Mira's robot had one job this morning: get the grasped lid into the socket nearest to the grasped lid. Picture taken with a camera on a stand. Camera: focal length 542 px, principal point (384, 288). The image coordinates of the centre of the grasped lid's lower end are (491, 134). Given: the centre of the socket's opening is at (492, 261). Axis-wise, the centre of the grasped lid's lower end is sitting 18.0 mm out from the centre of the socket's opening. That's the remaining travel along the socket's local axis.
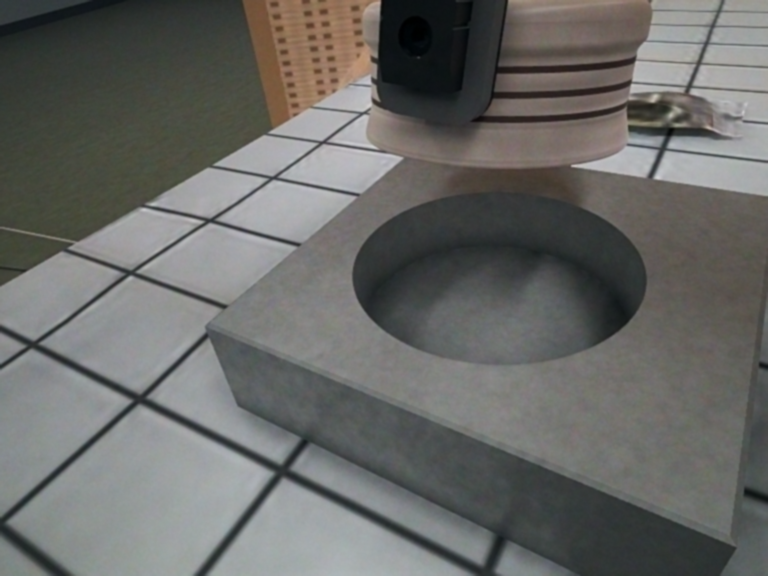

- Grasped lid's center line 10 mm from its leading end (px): (494, 93)
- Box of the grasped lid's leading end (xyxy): [366, 111, 627, 169]
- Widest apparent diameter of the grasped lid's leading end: 260 px
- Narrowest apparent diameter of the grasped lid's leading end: 58 px
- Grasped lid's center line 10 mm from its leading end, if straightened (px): (492, 95)
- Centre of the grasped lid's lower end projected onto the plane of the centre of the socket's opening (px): (490, 196)
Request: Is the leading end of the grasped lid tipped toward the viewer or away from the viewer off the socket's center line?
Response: Toward
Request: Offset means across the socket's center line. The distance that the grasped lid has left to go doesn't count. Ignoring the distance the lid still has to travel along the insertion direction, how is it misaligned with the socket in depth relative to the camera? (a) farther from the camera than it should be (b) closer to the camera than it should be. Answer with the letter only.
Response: a
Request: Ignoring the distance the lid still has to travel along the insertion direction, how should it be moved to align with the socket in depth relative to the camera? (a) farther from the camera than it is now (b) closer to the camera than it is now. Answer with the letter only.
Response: b
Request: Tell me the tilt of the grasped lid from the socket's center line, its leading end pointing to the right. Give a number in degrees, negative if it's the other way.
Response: -3
